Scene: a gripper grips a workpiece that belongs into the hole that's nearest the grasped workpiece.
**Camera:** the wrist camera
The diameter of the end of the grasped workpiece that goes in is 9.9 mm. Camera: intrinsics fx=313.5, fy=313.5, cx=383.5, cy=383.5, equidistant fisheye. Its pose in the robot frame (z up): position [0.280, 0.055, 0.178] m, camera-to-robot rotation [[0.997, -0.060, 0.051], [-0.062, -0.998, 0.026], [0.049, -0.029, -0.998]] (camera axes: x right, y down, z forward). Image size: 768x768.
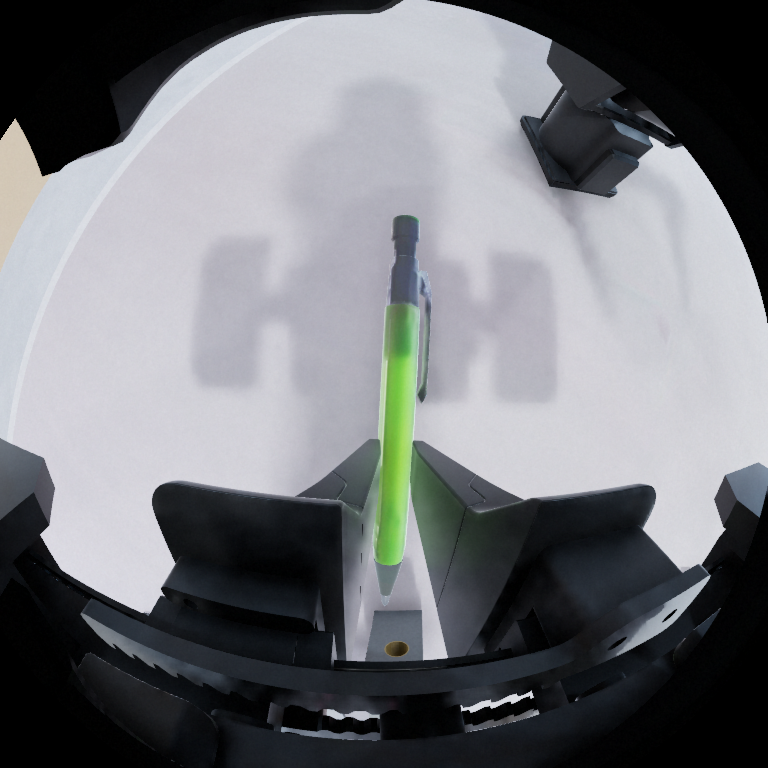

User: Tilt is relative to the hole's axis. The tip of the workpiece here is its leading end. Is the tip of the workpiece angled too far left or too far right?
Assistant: Too far left
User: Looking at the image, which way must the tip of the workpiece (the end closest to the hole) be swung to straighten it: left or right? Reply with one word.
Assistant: right
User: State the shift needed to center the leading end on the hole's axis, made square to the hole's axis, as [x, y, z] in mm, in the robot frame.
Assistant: [3.9, 0.0, -2.9]
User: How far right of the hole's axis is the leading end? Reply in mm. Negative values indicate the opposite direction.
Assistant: -4
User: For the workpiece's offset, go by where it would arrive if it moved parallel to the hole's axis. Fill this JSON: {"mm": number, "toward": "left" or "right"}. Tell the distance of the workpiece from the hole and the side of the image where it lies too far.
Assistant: {"mm": 4, "toward": "left"}
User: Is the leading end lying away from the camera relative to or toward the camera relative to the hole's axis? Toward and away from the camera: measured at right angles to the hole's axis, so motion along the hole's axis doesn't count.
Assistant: Toward
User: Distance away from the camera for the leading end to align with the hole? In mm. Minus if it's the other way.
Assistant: 3
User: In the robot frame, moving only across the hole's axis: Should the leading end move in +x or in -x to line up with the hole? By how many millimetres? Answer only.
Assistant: +x, 4 mm
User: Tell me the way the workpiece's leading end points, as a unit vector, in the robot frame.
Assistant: [-0.11, -0.99, -0.04]
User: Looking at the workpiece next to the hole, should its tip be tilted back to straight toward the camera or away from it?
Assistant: Its tip should be tilted back toward the camera.
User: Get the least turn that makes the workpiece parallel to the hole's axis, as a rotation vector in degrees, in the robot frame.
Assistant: [-2, 0, 6]
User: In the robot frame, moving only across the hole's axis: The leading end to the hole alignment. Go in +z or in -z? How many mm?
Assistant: -z, 3 mm
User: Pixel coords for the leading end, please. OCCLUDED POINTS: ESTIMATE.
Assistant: (384, 606)
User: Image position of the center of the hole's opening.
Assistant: (396, 648)
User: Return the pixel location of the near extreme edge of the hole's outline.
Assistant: (397, 656)
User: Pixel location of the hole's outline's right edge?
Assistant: (408, 647)
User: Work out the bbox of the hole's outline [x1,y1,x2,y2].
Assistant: [385, 641, 408, 656]
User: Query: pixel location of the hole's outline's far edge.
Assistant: (396, 641)
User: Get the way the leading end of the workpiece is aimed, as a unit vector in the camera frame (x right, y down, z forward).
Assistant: [-0.05, 1.00, 0.01]
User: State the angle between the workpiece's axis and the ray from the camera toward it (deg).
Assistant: 49°
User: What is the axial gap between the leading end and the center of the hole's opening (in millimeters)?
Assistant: 32 mm
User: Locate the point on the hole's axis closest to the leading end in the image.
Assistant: (393, 601)
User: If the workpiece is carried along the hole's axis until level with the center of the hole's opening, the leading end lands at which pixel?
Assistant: (388, 653)
